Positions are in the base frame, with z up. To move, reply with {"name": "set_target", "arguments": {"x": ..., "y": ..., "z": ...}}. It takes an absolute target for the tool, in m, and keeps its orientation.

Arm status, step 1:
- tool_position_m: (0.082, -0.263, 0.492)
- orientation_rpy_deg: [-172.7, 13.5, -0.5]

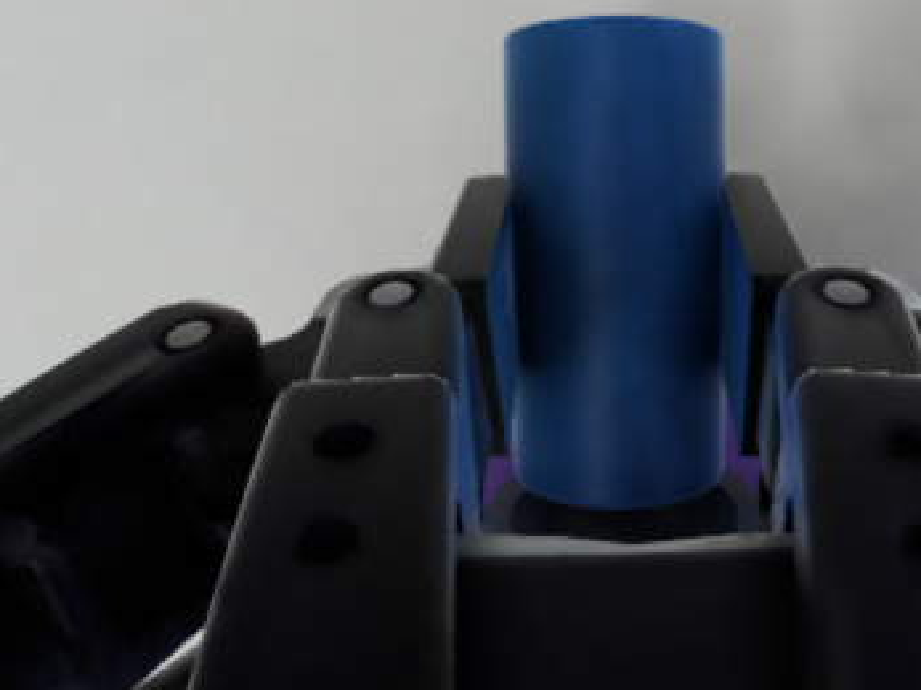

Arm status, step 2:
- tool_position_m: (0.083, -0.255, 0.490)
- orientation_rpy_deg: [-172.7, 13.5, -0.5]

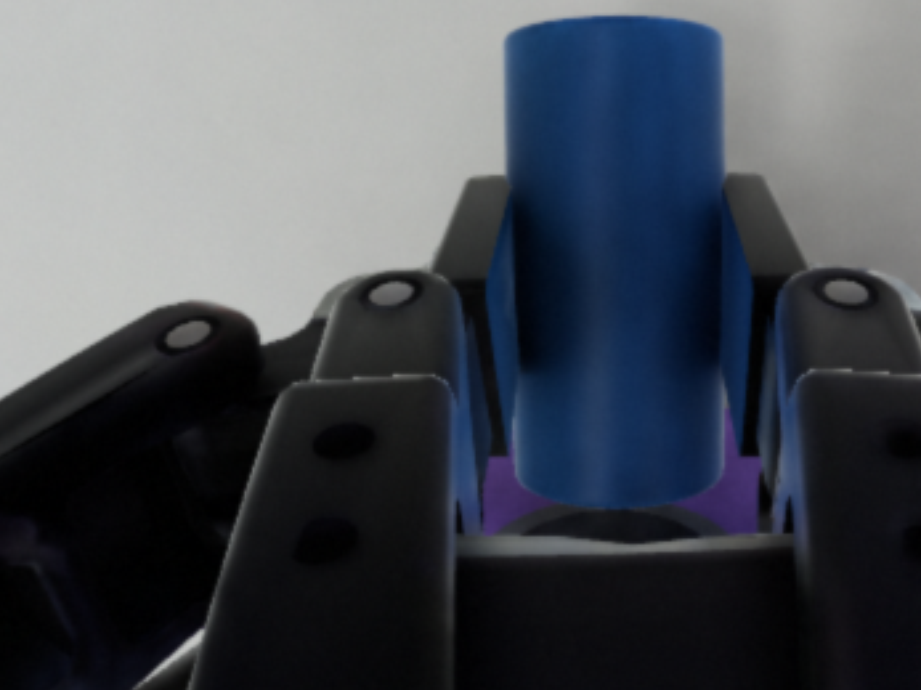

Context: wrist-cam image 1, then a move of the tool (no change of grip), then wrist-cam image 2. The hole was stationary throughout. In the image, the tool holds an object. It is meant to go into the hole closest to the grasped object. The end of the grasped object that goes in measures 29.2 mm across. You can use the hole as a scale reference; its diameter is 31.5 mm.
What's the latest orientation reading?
[-172.7, 13.5, -0.5]
